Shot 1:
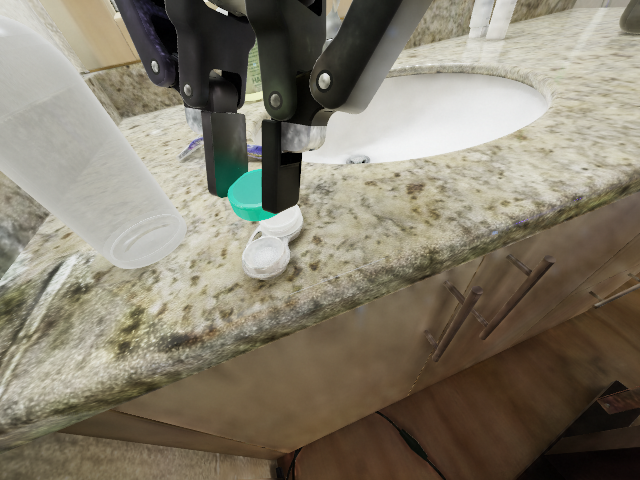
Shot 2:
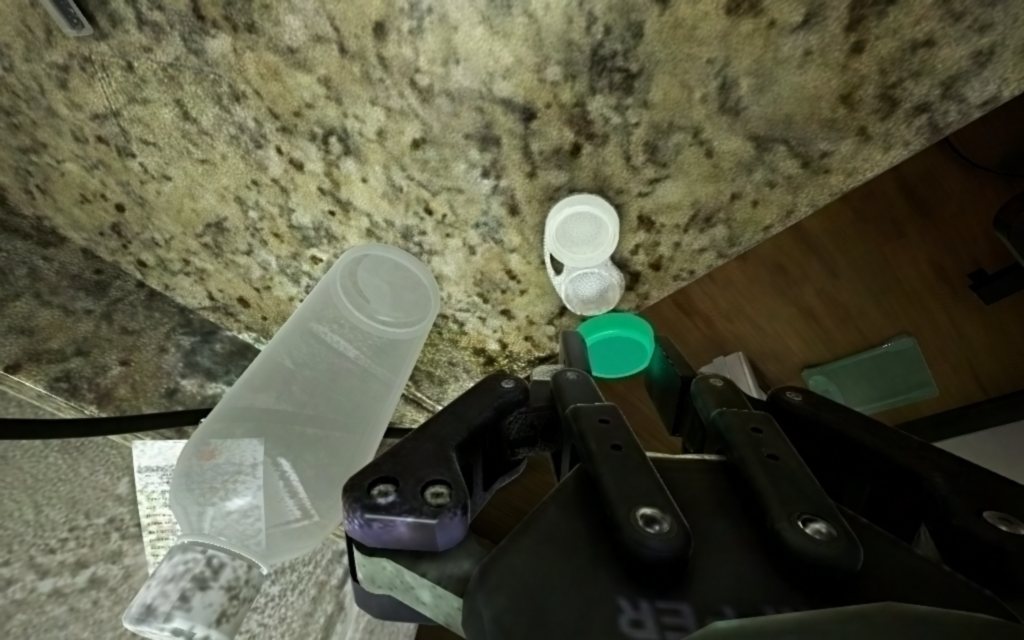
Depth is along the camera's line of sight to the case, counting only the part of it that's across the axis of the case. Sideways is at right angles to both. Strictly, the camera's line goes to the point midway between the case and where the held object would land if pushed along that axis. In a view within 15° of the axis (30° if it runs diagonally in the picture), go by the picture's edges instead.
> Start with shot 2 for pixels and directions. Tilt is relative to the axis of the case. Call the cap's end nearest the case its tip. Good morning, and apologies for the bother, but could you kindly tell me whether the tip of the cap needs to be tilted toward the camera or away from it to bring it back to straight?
Away
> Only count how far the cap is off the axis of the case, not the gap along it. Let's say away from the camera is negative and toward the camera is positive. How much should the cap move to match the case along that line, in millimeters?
-6 mm
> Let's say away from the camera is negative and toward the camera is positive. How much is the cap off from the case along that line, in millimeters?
+6 mm
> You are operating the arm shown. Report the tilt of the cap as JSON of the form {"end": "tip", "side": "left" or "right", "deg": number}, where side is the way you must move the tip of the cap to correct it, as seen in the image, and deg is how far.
{"end": "tip", "side": "right", "deg": 4}
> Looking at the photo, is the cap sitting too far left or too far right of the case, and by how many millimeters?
Too far right, 9 mm
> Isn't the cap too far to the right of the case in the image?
Yes
